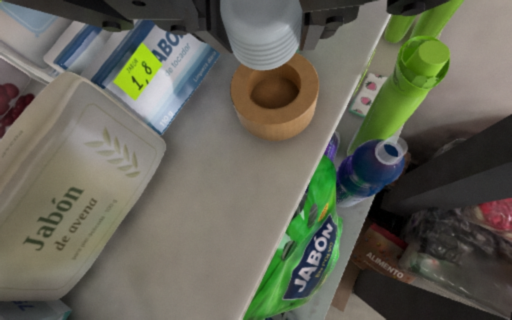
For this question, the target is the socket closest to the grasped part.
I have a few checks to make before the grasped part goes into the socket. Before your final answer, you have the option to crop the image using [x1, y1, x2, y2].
[160, 0, 360, 200]
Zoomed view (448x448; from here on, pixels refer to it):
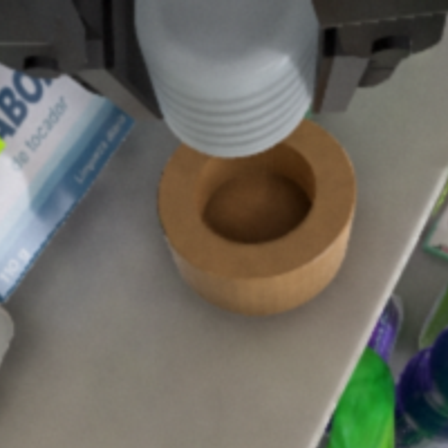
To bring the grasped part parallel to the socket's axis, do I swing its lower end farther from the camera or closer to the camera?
closer
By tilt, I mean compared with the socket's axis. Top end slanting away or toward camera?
toward
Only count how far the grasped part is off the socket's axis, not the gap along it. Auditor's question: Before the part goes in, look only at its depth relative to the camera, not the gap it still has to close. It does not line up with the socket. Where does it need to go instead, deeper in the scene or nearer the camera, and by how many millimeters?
Deeper in the scene, 1.2 mm
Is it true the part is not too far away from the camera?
Yes
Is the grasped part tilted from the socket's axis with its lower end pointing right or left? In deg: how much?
right, 1.1°
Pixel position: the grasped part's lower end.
(235, 82)
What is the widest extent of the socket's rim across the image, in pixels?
123 px
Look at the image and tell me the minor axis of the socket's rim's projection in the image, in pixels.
103 px
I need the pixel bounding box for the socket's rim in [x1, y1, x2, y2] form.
[193, 139, 316, 243]
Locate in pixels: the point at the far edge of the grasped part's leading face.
(227, 10)
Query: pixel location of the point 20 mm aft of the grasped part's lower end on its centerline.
(223, 6)
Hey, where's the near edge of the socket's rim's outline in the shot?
(260, 244)
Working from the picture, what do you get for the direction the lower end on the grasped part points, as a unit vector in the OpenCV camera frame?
[0.13, 0.11, 0.99]
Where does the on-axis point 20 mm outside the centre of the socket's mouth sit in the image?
(248, 136)
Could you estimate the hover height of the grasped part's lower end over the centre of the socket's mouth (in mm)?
36.7 mm
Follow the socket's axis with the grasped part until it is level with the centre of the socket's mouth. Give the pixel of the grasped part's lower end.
(248, 194)
